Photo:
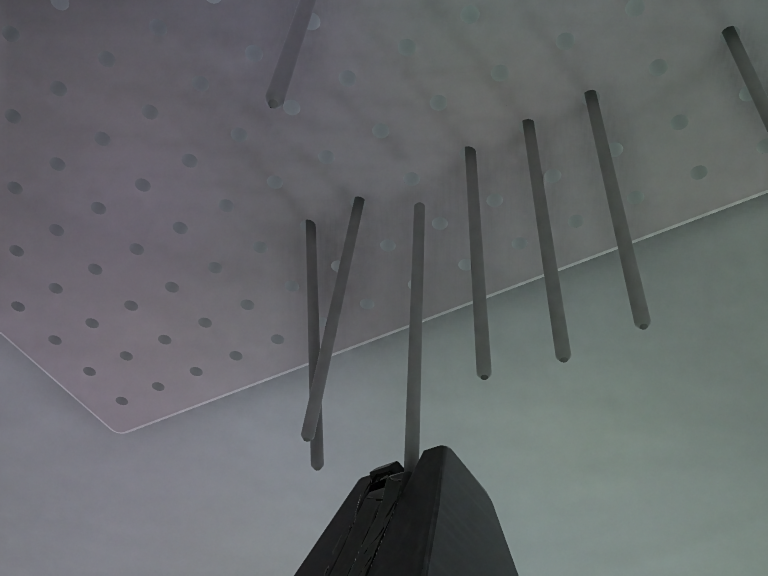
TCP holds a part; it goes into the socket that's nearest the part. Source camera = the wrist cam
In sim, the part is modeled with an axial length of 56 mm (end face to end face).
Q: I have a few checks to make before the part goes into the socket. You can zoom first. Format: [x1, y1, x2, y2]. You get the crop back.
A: [310, 140, 520, 350]
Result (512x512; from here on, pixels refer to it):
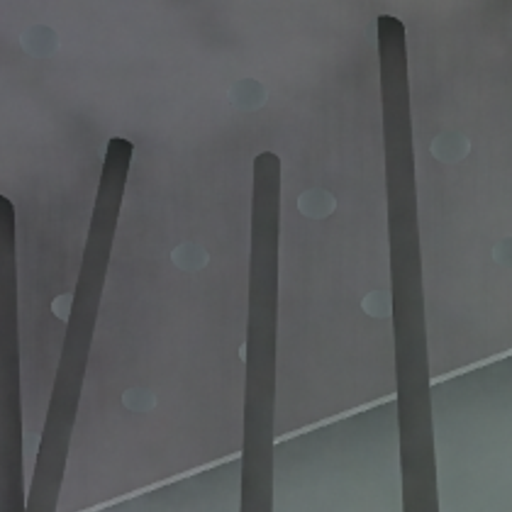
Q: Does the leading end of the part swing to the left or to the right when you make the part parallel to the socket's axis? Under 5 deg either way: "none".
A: none
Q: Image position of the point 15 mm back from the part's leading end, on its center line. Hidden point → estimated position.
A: [262, 322]
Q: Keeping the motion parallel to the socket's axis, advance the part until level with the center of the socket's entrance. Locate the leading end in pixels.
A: [271, 95]
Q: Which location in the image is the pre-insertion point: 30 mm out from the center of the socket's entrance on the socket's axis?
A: [221, 409]
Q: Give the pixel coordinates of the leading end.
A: [267, 157]
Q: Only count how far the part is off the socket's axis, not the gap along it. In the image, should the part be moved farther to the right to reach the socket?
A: No
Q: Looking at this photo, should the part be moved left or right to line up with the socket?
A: It should be moved left.
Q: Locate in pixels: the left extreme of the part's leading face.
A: [253, 156]
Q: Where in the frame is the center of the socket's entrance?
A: [247, 95]
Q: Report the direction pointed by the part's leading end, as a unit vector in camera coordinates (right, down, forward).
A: [0.05, -0.70, 0.72]
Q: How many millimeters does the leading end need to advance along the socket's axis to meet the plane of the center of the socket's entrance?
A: 7 mm
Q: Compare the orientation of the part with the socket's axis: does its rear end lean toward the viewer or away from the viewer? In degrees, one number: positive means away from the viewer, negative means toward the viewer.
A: 3
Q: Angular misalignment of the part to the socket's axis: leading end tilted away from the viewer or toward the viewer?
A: toward
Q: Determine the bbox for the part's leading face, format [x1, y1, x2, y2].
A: [253, 146, 280, 167]
